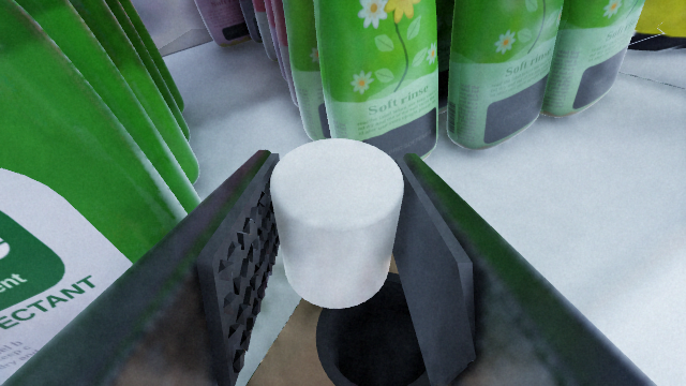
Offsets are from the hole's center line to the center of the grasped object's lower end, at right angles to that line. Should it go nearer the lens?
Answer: Yes

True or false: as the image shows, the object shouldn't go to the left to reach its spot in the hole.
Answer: True

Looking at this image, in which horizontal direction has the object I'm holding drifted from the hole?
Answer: To the left.

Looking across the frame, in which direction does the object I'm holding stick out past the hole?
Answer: To the left.

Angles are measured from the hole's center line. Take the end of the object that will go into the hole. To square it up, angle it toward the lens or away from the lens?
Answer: Toward the lens

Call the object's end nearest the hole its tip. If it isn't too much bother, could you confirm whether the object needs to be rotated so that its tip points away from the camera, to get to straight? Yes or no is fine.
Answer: No

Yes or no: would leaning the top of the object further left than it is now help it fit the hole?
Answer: yes

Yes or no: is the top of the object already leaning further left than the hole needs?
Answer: no
